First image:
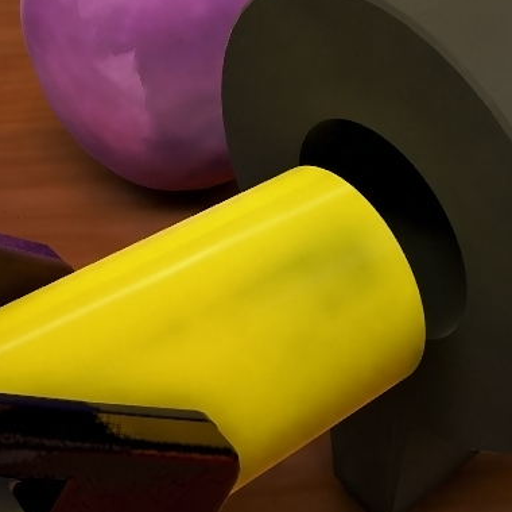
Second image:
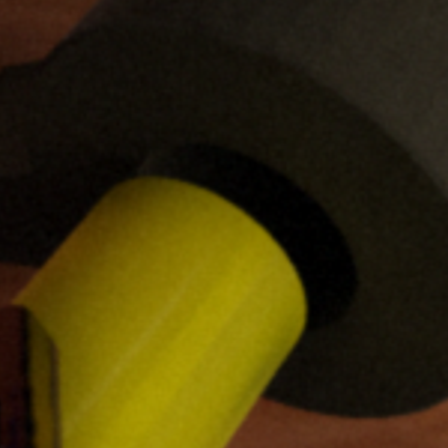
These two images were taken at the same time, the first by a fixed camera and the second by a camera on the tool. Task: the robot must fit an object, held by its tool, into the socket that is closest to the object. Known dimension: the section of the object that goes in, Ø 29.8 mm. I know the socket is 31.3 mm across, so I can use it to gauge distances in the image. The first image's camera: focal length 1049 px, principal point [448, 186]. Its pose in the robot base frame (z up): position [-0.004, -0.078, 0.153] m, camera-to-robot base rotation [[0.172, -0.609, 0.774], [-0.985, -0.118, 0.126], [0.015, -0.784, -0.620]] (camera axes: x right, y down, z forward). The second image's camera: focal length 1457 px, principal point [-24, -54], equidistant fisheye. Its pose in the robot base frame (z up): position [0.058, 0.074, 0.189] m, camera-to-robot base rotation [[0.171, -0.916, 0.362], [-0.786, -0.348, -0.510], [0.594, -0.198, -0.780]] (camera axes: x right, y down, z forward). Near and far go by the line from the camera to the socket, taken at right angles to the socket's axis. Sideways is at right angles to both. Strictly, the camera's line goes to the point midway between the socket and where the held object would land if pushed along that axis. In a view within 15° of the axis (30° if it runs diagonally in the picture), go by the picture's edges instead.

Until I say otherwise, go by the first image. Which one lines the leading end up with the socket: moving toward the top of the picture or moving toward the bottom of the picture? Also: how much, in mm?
2.4 mm up
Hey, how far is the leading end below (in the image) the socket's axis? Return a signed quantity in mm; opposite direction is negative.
2.4
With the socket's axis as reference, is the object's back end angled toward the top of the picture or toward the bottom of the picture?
up
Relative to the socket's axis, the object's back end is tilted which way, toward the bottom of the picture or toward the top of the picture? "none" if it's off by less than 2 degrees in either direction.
up
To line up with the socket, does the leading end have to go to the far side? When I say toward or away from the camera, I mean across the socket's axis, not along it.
no
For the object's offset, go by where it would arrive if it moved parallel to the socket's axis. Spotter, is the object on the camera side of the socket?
No
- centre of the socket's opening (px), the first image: [377, 232]
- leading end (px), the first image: [347, 273]
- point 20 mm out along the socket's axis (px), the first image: [250, 311]
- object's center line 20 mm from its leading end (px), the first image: [212, 349]
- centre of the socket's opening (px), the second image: [243, 240]
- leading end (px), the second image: [199, 269]
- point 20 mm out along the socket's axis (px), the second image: [158, 356]
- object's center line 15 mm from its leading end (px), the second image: [135, 353]
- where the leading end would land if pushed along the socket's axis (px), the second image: [220, 241]
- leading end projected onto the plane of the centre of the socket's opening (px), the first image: [377, 254]
